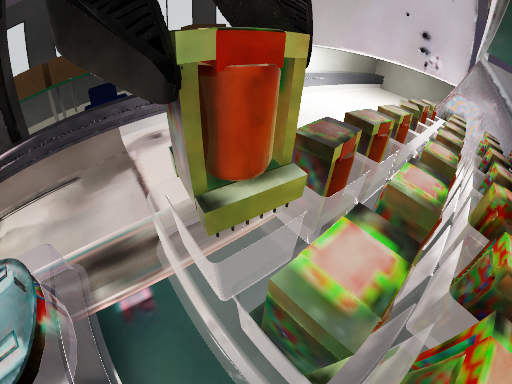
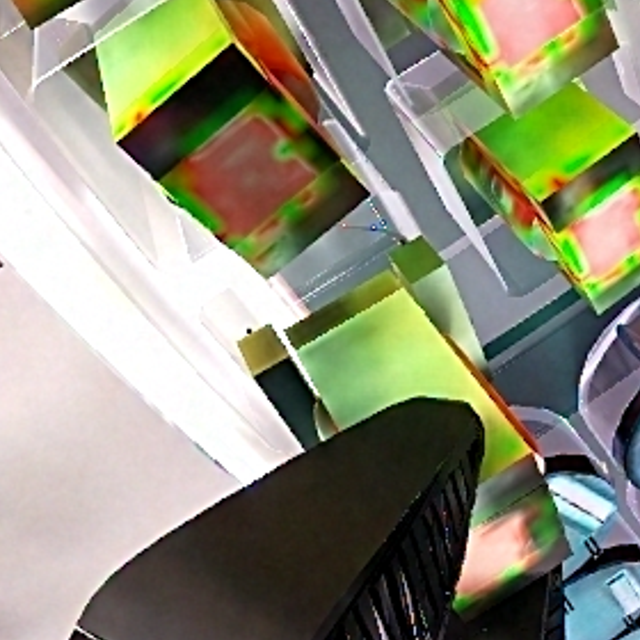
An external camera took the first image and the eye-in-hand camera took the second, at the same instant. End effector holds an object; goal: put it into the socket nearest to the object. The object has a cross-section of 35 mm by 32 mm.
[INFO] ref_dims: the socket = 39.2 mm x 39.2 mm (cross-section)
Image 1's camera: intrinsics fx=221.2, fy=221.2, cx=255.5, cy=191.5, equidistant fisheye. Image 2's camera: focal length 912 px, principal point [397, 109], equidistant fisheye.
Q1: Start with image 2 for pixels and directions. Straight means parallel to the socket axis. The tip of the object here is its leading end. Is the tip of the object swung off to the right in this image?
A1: No.
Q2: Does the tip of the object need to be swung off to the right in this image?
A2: Yes.
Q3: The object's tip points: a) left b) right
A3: a
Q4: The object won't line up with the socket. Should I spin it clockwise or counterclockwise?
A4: Spin it 5.3° counterclockwise.
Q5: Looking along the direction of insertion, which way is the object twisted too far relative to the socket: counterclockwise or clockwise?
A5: clockwise
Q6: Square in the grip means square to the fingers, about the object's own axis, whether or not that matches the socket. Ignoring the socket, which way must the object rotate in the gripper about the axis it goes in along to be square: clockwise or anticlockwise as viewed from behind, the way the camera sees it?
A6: anticlockwise
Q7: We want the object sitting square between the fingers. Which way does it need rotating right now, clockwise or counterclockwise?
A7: It needs rotating counterclockwise, by 5.8°.
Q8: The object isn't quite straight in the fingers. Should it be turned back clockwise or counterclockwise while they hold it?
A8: It should be turned back counterclockwise, 5.8 degrees.
